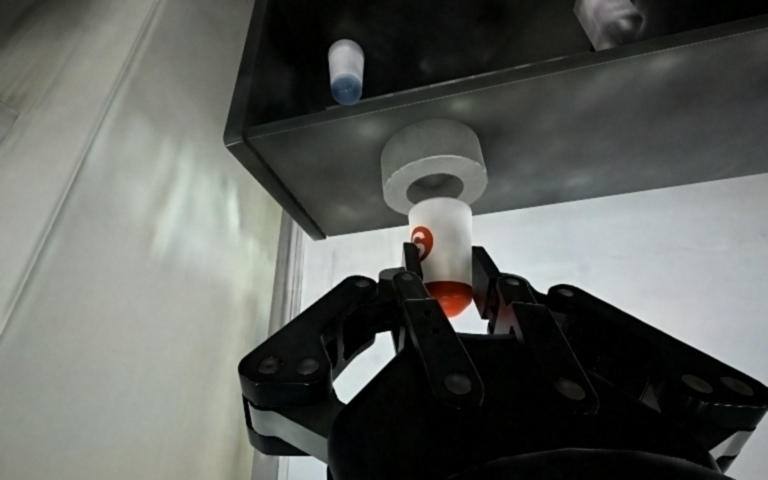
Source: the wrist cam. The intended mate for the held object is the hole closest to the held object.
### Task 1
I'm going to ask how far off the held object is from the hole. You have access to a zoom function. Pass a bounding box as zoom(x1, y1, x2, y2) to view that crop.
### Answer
zoom(340, 120, 600, 380)
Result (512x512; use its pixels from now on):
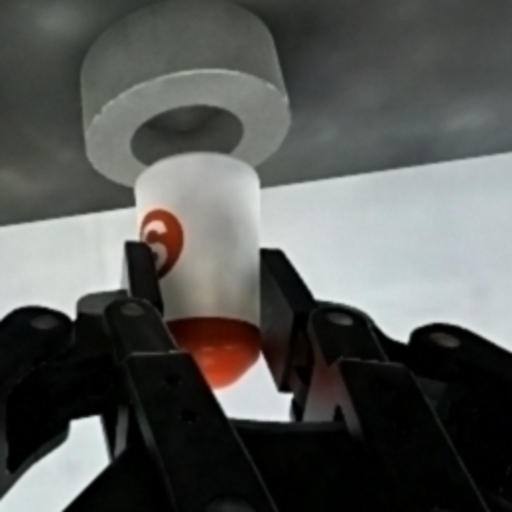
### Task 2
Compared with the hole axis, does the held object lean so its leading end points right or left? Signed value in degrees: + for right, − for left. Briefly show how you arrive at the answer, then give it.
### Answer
Leading end at x=195, y=182
50 mm back along its center line: x=203, y=349
If it were straight, that would be at x=221, y=348
The difference has a component of 17.6 px left
At about 3.94 px/mm, that's 17.6 / 3.94 = 4.5 mm
Its rear end leans asin(4.5 / 50) = 5° that way, so its leading end points right
Answer: 5
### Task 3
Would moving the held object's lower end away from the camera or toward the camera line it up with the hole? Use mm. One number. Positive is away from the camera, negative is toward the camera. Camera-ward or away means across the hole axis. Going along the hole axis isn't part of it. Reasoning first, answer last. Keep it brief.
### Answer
Leading end at x=195, y=182, hole at x=186, y=140
Gap along the axis ≈ 22.0 mm
Pushed straight in, it lands at x=186, y=121
Its miss has a component of 19.0 px toward the camera
Scale that way ≈ 1.81 px/mm
Offset = 19.0 / 1.81 = 10.5 mm
Answer: 10.5
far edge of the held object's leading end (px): x=199, y=210
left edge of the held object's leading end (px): x=135, y=187
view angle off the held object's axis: 60°
